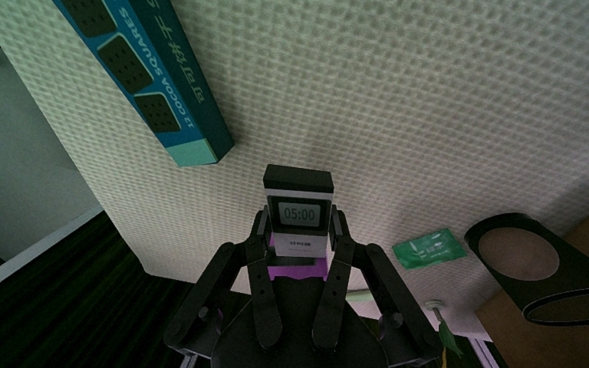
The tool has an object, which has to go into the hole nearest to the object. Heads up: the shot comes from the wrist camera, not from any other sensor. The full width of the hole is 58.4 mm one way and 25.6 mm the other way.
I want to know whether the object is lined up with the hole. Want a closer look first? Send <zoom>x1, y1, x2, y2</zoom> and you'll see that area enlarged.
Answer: <zoom>230, 170, 370, 310</zoom>
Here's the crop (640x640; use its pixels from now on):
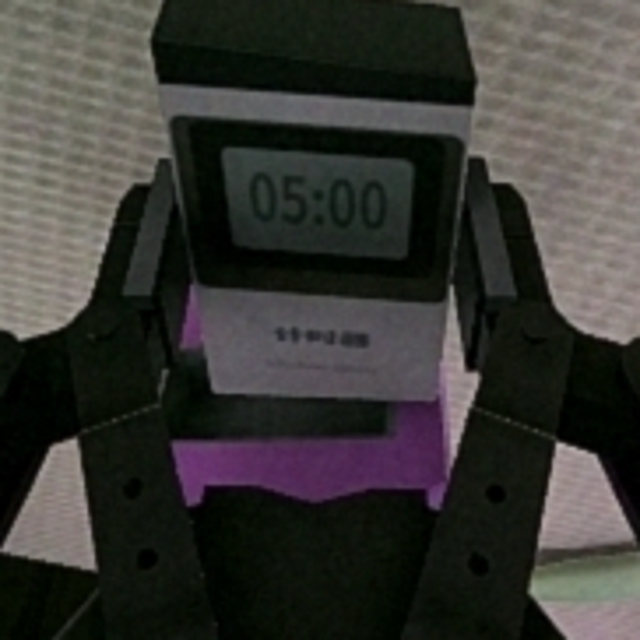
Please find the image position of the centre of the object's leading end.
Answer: (324, 357)
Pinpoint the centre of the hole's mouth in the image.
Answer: (271, 389)
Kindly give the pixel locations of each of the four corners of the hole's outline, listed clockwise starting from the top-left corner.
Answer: (172, 350), (385, 340), (386, 434), (150, 440)
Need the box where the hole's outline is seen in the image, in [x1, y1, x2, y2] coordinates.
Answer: [150, 340, 386, 440]
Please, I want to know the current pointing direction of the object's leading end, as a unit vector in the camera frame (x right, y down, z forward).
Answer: [0.00, 0.80, 0.60]
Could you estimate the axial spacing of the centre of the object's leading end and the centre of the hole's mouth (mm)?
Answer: 6 mm
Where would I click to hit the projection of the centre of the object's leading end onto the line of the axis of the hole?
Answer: (265, 375)
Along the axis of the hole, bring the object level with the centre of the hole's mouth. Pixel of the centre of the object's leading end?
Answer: (328, 372)
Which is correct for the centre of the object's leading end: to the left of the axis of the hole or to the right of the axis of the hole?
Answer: right
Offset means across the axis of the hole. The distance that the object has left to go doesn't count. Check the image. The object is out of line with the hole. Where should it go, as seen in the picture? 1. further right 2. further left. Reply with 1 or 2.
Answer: 2
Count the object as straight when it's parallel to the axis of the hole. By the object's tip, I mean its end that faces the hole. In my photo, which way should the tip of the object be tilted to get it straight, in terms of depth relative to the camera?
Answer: Toward the camera
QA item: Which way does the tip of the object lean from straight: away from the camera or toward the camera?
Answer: The tip leans 6° away from the camera.
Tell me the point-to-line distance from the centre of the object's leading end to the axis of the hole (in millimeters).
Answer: 15 mm
